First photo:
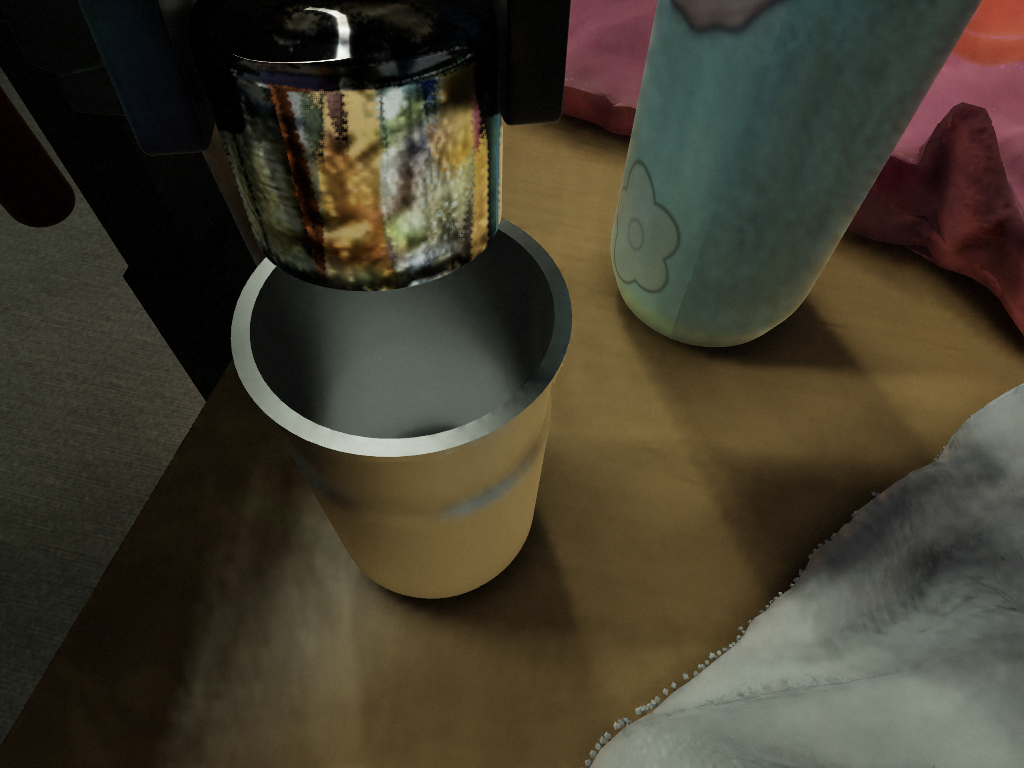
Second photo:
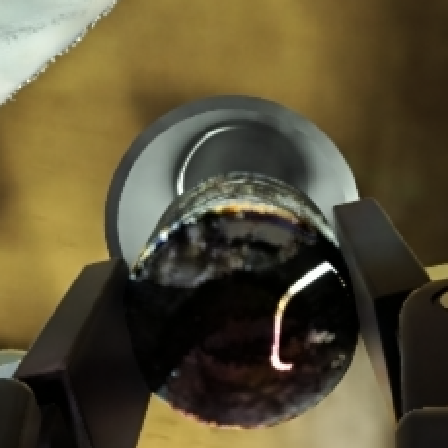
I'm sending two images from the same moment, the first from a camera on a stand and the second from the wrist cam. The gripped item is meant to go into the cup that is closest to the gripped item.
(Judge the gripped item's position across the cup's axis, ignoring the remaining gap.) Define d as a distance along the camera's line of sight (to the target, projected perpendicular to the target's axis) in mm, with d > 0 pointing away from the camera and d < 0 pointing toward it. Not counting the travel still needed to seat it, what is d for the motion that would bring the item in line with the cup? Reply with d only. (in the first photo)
-5.3
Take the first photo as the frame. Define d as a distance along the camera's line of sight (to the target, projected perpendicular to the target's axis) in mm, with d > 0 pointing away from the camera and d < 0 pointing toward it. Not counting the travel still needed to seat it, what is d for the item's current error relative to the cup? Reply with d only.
5.3
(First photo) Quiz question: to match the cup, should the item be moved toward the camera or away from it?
Toward it
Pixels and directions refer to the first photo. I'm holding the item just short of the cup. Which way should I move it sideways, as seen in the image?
Right.
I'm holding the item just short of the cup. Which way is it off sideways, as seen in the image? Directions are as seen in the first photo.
Left.
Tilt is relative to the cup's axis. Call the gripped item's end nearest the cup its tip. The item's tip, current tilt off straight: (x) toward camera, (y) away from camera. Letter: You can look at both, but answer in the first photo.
x
